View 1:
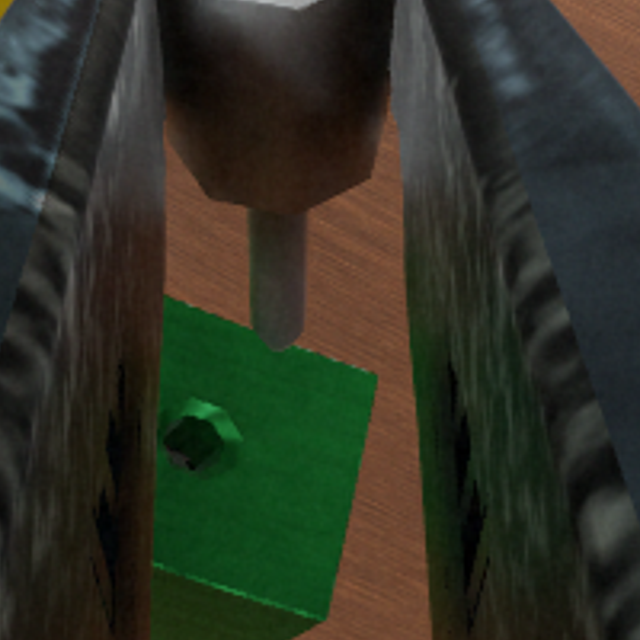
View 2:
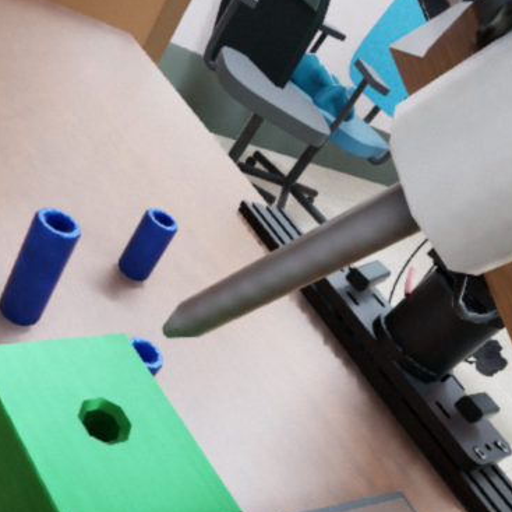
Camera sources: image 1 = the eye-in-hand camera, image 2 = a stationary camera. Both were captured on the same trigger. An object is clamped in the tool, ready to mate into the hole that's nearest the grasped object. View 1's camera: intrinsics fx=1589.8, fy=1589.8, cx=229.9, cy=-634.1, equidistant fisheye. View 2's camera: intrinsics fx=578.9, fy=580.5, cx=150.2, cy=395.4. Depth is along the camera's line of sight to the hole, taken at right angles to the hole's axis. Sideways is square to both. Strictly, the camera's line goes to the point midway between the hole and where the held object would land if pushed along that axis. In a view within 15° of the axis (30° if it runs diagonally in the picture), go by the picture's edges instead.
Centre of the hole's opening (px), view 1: (198, 438)
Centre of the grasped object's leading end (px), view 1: (278, 343)
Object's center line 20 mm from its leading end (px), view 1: (278, 220)
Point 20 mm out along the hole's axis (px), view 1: (285, 358)
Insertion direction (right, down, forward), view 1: [-0.37, 0.81, 0.45]
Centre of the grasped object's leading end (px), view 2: (166, 331)
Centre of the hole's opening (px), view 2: (105, 420)
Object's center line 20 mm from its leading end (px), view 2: (307, 259)
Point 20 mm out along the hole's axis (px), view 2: (173, 323)
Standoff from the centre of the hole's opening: 19.5 mm
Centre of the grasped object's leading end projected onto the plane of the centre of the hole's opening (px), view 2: (99, 426)
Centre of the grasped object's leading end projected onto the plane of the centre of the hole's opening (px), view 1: (194, 423)

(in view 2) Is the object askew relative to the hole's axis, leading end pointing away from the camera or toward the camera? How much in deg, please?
Away, 10.4°

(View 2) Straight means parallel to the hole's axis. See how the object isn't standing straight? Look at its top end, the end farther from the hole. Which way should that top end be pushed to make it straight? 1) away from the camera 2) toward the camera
1

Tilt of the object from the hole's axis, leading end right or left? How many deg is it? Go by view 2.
Left, 20.7°

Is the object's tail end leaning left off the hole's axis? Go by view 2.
No

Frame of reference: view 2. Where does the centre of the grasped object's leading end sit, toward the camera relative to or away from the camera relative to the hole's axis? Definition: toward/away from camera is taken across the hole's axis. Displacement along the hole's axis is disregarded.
Toward

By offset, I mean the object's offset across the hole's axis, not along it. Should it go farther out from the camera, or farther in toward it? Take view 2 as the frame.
Farther out from the camera, 1.6 mm.
